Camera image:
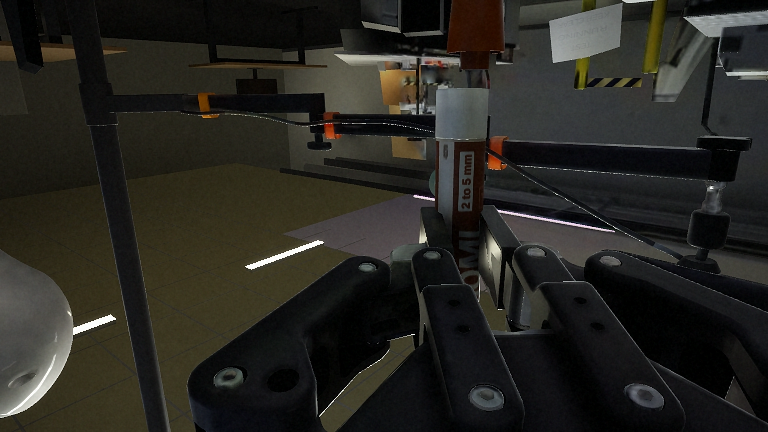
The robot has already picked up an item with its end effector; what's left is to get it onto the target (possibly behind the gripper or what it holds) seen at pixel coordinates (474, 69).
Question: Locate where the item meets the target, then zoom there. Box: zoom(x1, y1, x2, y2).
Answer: zoom(370, 40, 530, 200)
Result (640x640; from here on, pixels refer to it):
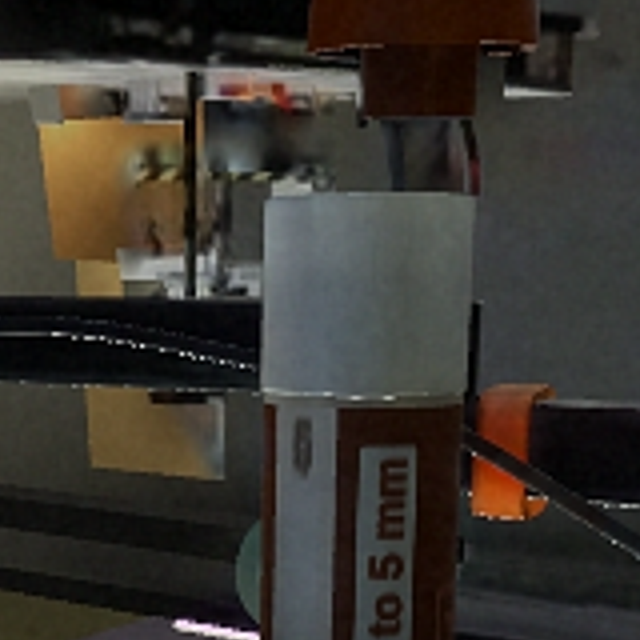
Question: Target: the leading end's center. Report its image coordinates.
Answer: (368, 196)
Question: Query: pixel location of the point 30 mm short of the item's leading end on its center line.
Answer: (358, 543)
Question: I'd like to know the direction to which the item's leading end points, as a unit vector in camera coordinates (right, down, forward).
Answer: [-0.01, -0.97, -0.23]
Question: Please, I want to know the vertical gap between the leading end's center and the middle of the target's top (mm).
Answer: 6.2 mm
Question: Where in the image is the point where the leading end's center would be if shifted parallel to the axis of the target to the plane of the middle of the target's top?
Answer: (371, 121)
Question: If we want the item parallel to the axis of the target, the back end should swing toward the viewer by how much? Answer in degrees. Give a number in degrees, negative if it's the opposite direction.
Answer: -3
